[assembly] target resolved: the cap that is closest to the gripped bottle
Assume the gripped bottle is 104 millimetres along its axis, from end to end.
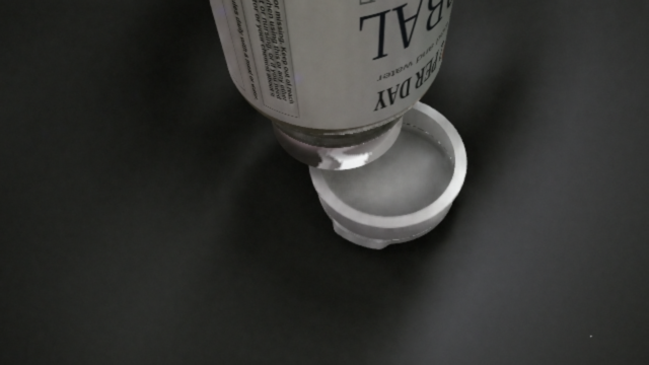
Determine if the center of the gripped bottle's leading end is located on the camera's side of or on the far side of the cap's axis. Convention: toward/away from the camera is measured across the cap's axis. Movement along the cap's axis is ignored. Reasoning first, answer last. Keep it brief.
Leading end at [337, 115], cap at [386, 156]
Gap along the axis ≈ 2.4 mm
Pushed straight in, it lands at [337, 120]
Its miss has a component of 37.0 px away from the camera
Scale that way ≈ 3.06 px/mm
Offset = 37.0 / 3.06 = 12.1 mm
Answer: Far side
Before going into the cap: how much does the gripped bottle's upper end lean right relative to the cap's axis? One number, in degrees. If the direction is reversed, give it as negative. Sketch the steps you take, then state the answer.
Leading end at [337, 115]
30 mm back along its center line: [333, 32]
If it were straight, that would be at [331, 33]
The difference has a component of 2.0 px right
At about 4.44 px/mm, that's 2.0 / 4.44 = 0.5 mm
Its upper end leans asin(0.5 / 30) = 1° that way, so its leading end points left
Answer: 1
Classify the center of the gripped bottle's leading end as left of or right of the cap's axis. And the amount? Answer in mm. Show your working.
Leading end at [337, 115], cap at [386, 156]
Gap along the axis ≈ 2.4 mm
Pushed straight in, it lands at [337, 120]
Its miss has a component of 48.9 px left
Scale that way ≈ 3.74 px/mm
Offset = 48.9 / 3.74 = 13.1 mm
Answer: Left, 13.1 mm
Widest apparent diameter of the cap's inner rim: 136 px
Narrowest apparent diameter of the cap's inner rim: 113 px
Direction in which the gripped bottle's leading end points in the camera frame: [0.05, 0.52, 0.85]
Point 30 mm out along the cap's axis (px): [391, 80]
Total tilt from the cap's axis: 1 deg
